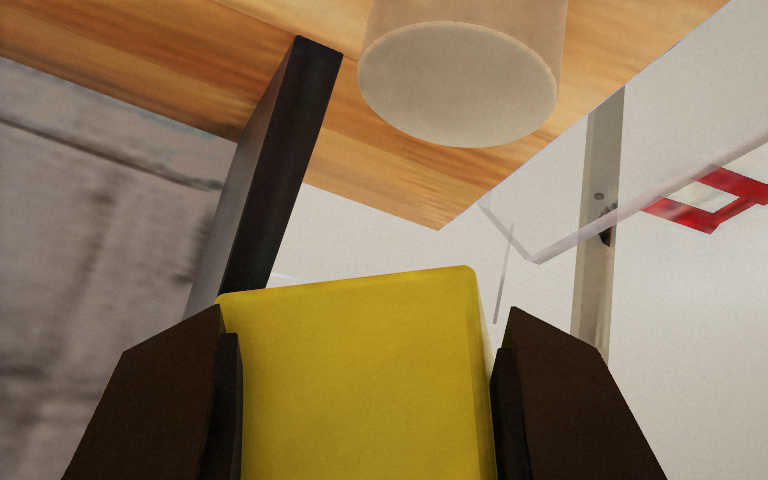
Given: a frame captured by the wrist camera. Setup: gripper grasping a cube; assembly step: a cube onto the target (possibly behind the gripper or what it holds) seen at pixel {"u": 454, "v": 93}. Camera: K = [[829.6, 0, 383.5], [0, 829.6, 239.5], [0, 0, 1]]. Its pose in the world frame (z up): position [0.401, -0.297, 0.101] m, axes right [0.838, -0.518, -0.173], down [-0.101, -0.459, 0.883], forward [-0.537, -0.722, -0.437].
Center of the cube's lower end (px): (367, 329)
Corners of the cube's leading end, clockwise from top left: (210, 289), (473, 257), (495, 362), (288, 383)
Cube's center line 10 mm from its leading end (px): (369, 407)
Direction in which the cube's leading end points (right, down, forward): [-0.03, -0.86, 0.51]
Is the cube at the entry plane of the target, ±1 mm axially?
No
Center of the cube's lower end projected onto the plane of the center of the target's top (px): (415, 87)
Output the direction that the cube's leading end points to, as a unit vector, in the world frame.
[-0.21, 0.05, -0.98]
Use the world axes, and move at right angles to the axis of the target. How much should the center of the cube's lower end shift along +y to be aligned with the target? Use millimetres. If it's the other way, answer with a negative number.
-3.1
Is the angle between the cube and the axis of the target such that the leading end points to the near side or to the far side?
Far side
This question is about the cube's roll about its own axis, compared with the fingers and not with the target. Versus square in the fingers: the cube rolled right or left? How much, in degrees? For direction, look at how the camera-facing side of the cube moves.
13° left
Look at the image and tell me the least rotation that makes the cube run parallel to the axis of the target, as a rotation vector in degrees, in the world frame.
[-3, -12, 0]
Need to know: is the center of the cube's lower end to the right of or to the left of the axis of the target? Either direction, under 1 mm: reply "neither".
Left
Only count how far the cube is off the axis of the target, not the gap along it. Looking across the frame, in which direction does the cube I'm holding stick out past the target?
To the left.
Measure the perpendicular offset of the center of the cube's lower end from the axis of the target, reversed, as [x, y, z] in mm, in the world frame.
[4.8, -3.1, 0.0]
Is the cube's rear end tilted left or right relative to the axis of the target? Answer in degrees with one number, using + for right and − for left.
+12
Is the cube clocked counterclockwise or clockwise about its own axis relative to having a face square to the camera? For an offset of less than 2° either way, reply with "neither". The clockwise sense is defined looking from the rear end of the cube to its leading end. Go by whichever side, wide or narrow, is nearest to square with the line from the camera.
Counterclockwise
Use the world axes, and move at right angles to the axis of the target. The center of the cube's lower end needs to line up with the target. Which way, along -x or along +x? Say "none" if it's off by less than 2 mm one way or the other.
+x
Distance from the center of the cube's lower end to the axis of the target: 5.7 mm
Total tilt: 13°
